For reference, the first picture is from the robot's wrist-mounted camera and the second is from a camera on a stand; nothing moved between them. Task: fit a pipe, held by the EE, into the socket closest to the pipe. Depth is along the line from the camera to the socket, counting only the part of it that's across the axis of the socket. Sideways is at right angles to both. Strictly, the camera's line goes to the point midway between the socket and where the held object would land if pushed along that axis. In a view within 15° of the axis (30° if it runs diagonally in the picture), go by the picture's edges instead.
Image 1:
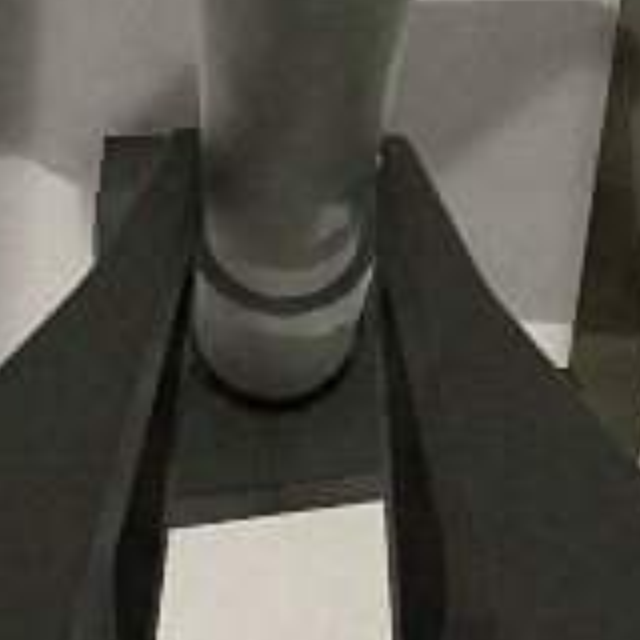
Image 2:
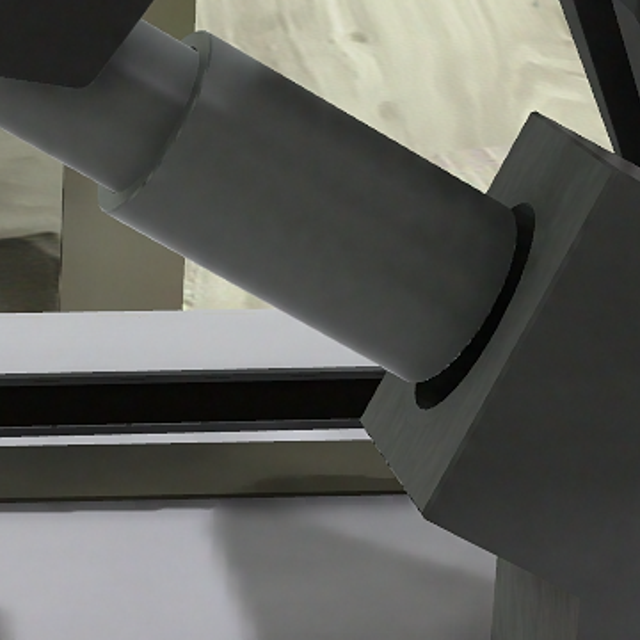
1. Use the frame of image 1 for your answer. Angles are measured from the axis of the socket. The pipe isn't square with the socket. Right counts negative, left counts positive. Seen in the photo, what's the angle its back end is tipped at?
4.4°

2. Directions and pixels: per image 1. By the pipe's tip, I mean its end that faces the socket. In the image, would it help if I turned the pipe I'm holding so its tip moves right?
No

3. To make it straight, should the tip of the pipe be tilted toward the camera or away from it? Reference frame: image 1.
The tip should be tilted 5.3° toward the camera.
